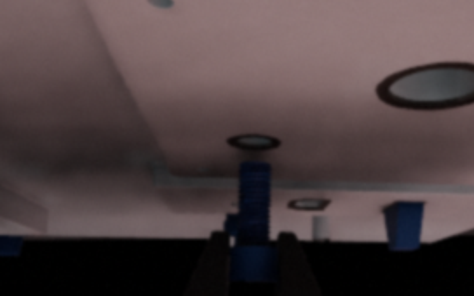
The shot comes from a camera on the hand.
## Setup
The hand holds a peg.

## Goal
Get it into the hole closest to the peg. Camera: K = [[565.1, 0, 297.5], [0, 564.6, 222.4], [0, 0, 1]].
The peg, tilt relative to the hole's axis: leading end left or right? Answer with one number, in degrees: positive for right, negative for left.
0

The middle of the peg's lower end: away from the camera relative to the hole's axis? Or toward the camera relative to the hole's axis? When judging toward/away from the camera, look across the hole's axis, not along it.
away

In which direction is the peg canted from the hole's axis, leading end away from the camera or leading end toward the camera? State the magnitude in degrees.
toward, 2°
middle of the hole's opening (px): (254, 142)
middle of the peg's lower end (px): (255, 165)
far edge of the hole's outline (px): (254, 147)
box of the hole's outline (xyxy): [235, 137, 272, 147]
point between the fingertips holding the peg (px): (258, 235)
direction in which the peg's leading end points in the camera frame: [0.01, -0.99, 0.12]
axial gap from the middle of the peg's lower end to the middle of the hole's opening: 5 mm
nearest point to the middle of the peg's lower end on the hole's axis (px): (253, 161)
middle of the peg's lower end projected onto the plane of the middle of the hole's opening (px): (255, 146)
